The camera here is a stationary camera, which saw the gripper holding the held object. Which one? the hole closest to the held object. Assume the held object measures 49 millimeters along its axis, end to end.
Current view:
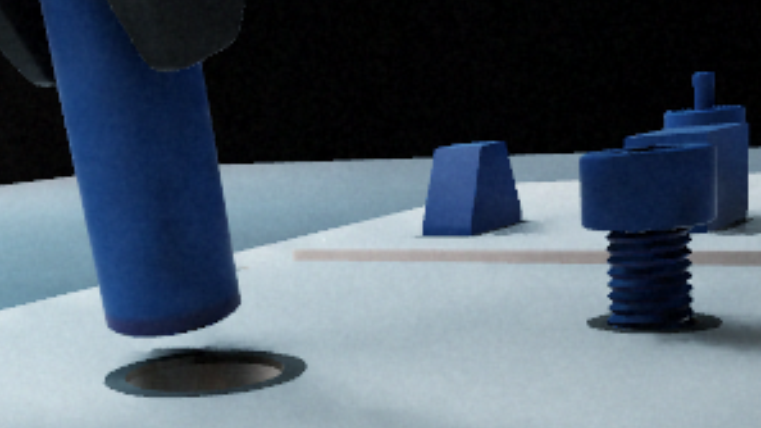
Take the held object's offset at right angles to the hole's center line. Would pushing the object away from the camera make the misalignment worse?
Yes
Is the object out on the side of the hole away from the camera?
Yes
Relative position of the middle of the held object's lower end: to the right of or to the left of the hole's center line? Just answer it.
left
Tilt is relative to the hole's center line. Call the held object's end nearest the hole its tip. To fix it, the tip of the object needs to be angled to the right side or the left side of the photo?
It needs to be angled to the left side.
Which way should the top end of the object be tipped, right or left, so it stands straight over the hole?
It should be tipped right.
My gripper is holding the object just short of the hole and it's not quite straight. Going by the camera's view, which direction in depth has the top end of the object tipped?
Toward the camera
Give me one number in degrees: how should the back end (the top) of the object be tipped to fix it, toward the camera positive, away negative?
-7°
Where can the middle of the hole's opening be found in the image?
(203,372)
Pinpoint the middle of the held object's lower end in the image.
(173,315)
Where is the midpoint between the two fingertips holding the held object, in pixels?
(117,71)
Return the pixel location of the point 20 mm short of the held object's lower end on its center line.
(143,149)
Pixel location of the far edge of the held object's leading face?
(172,296)
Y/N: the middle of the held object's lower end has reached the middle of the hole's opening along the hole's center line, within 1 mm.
no
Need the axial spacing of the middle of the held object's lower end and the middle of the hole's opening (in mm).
4.6 mm
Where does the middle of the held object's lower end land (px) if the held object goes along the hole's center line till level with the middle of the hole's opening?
(176,352)
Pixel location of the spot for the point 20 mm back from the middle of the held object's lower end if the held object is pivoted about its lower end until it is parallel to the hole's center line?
(159,144)
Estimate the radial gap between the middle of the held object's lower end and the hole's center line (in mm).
11.7 mm
